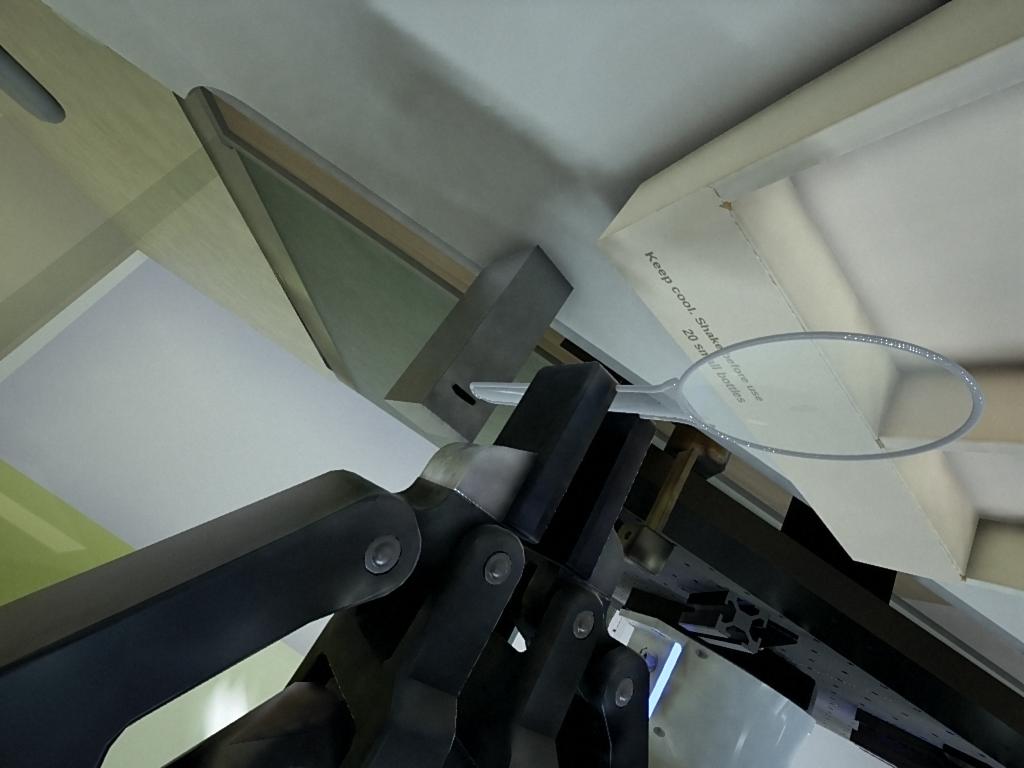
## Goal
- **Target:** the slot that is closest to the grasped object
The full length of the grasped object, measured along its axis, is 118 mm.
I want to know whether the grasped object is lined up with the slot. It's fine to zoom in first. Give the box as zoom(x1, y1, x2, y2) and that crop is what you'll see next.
zoom(430, 340, 550, 460)
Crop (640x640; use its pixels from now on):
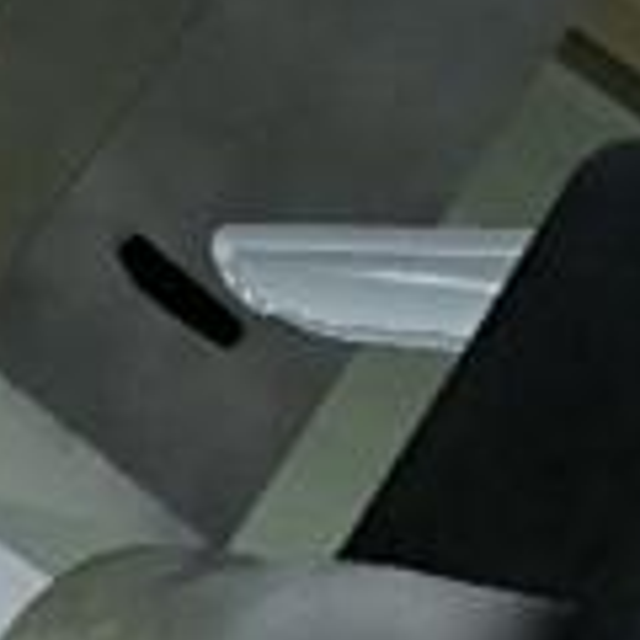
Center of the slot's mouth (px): (179, 295)
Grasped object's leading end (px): (243, 284)
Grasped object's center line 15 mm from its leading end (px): (371, 290)
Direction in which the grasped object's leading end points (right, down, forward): [-0.56, 0.00, 0.83]
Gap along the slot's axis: 13.8 mm
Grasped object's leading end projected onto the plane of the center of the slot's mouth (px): (145, 279)

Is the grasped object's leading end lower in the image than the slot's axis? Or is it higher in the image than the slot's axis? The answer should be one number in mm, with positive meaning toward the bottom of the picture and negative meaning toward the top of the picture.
-0.9

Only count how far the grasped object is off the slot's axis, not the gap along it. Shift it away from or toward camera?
Away

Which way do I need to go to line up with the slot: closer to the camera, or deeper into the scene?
Deeper into the scene.
